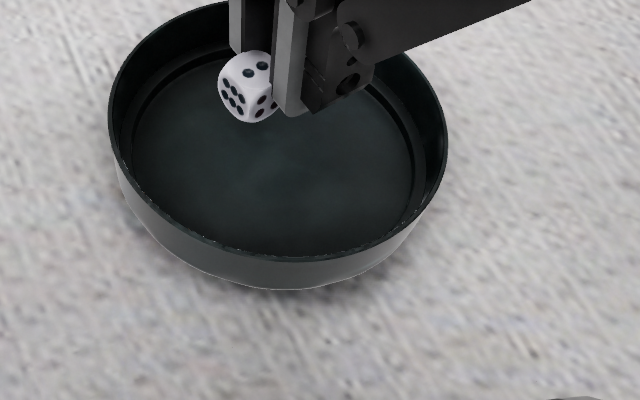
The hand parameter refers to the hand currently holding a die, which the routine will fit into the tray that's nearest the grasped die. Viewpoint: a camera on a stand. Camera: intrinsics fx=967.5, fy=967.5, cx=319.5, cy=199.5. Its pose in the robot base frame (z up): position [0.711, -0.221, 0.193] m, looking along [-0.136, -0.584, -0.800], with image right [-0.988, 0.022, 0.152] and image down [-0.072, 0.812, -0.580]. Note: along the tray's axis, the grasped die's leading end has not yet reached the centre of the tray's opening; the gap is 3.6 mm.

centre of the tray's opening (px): (282, 116)
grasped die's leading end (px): (250, 102)
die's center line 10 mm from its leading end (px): (254, 73)
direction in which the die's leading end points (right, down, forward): [-0.16, 0.57, 0.81]
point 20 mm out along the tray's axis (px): (293, 57)
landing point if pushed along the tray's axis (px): (248, 112)

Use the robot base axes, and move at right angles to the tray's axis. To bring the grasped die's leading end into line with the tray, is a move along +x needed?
no

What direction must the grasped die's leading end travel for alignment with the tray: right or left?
right

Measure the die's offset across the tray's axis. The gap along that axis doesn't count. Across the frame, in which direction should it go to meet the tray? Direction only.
right

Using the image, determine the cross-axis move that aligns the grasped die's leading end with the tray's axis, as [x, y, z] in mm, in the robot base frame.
[-8.0, 0.2, 0.0]

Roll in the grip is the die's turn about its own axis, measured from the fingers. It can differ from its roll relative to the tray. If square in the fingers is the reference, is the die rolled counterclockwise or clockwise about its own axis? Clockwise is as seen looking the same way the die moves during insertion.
counterclockwise

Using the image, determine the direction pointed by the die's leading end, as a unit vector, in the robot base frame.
[0.01, -0.01, -1.00]
